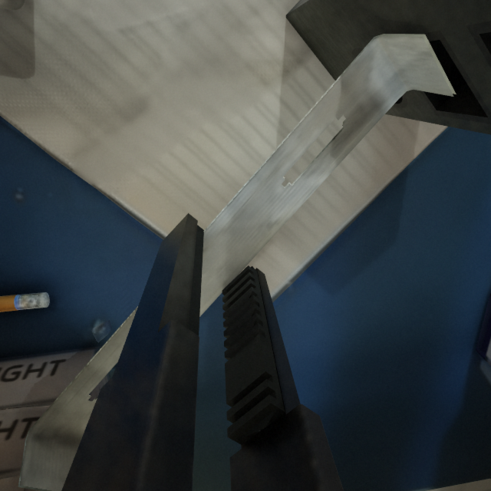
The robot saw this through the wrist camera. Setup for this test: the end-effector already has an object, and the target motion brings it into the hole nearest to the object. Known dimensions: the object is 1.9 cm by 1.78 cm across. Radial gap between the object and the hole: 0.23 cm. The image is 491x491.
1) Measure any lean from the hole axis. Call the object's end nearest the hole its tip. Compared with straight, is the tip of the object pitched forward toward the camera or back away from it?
The tip is pitched back away from the camera.

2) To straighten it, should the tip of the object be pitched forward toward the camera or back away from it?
The tip should be pitched forward toward the camera.

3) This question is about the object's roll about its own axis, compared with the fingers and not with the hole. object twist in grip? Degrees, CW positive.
+12°

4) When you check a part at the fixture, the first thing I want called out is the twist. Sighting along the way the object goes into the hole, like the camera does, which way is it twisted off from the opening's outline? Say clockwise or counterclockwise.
clockwise

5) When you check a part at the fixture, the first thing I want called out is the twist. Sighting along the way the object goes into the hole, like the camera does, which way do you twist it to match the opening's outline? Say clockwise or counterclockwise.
counterclockwise

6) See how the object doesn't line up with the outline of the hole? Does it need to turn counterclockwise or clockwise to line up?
counterclockwise

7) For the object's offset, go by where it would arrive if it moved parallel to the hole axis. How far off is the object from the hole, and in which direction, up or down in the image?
7.1 mm up

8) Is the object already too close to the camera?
Yes

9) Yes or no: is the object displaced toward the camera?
Yes

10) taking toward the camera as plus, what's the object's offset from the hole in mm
+2.0 mm

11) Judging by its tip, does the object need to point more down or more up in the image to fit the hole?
down

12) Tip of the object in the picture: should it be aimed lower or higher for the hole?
lower

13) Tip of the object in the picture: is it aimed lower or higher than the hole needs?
higher
